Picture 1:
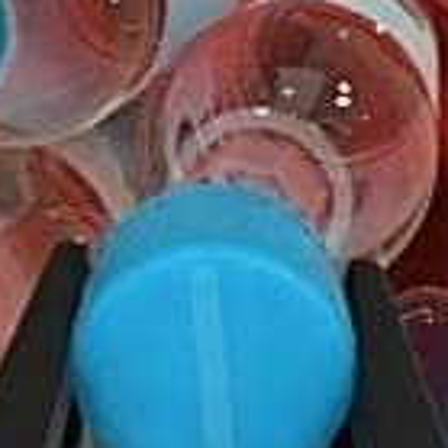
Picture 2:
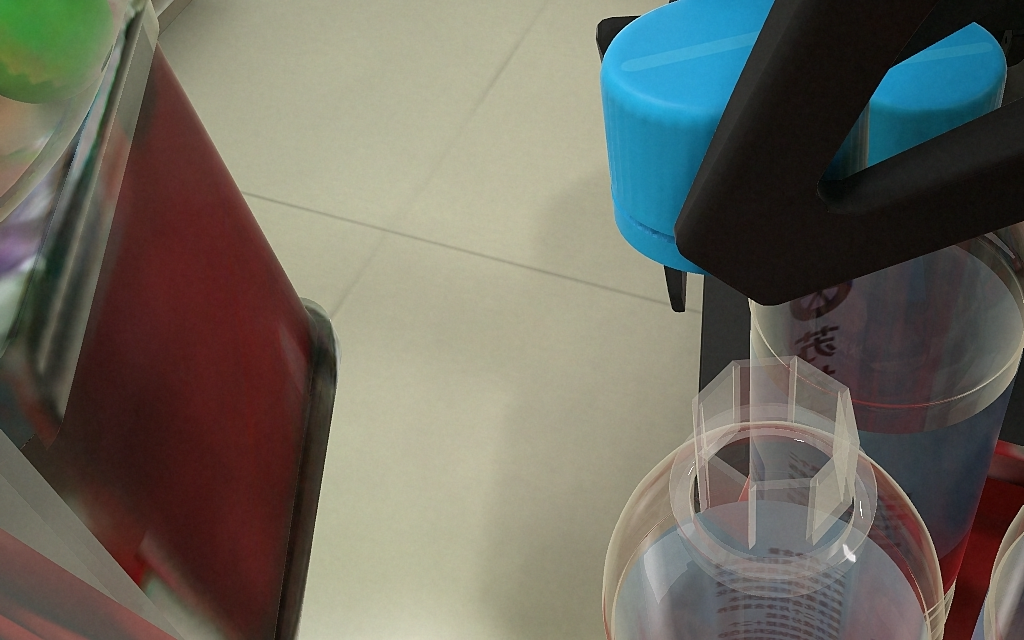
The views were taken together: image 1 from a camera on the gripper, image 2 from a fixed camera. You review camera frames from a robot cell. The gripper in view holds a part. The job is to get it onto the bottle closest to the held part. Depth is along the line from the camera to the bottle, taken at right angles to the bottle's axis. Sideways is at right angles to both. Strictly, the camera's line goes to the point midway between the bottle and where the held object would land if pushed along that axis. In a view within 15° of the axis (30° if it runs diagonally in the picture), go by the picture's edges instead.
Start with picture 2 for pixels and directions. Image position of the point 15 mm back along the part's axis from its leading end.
(733, 88)

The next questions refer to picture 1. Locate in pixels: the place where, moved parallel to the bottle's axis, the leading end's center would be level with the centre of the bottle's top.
(267, 210)

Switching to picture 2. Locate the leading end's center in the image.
(737, 198)

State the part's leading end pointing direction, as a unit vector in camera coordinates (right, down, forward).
[0.15, 0.76, 0.63]

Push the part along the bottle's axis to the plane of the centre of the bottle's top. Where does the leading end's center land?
(739, 401)

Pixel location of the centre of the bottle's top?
(773, 420)

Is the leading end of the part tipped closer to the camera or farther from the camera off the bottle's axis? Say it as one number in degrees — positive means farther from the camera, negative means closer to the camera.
-10.7

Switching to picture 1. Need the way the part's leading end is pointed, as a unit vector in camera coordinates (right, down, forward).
[-0.05, -0.05, 1.00]

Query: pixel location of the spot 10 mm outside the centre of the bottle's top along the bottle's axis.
(227, 253)

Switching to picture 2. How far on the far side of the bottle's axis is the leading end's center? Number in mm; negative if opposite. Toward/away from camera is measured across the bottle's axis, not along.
3.2

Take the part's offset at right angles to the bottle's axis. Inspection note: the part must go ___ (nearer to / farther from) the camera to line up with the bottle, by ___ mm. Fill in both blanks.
Nearer to, 3.2 mm

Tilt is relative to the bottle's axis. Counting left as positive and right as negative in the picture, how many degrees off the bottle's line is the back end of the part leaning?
1.8°

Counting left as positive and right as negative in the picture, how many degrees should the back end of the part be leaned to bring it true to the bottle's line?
-1.8°

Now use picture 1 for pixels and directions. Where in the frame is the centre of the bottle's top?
(239, 233)

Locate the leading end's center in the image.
(213, 306)
